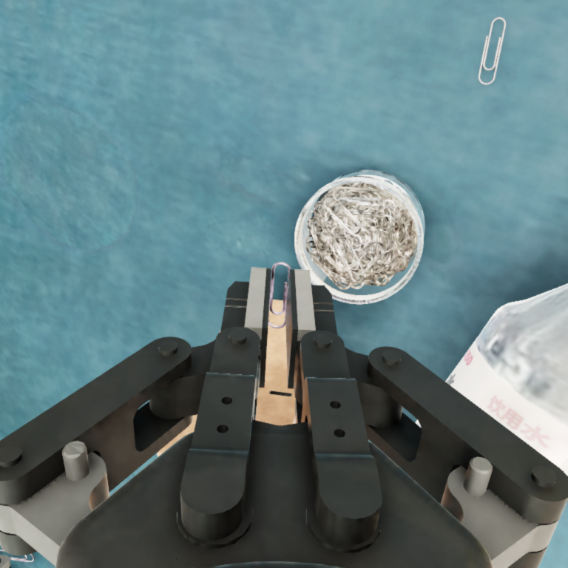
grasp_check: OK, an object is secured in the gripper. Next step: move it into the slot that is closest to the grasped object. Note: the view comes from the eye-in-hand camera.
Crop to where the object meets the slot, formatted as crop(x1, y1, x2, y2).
crop(180, 240, 390, 450)
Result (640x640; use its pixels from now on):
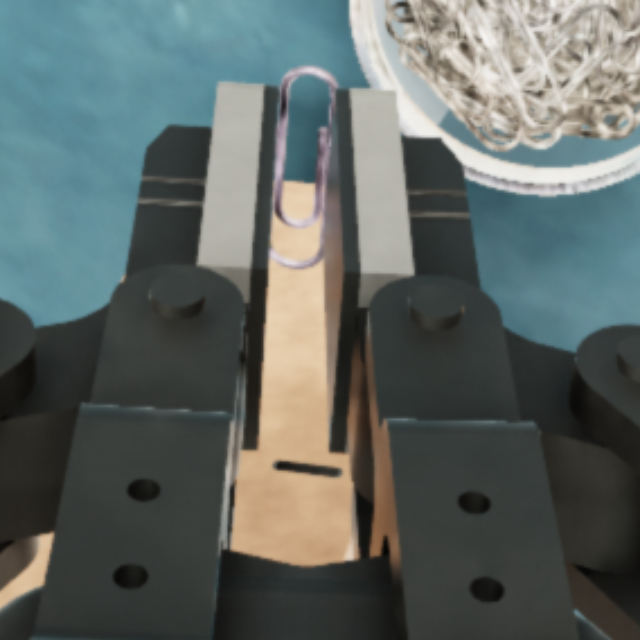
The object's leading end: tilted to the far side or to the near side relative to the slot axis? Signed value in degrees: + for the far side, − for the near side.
+5
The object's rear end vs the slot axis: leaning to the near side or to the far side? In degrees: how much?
5 deg to the near side
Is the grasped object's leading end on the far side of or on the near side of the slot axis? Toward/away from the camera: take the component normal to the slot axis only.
Near side
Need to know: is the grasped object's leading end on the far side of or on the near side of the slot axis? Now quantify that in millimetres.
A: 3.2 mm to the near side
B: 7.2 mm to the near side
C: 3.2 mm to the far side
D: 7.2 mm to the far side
A
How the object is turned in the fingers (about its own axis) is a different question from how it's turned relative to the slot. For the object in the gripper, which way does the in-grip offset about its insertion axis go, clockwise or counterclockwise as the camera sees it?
clockwise
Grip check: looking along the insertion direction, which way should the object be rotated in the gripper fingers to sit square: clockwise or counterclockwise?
Counterclockwise
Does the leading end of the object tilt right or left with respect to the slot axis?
Left
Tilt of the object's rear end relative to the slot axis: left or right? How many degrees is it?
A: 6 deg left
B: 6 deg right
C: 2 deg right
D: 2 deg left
B
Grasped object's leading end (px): [293, 267]
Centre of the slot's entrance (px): [307, 468]
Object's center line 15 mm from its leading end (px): [300, 167]
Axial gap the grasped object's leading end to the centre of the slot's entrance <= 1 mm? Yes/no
No
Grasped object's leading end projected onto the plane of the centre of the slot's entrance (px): [307, 486]
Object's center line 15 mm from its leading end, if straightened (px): [286, 160]
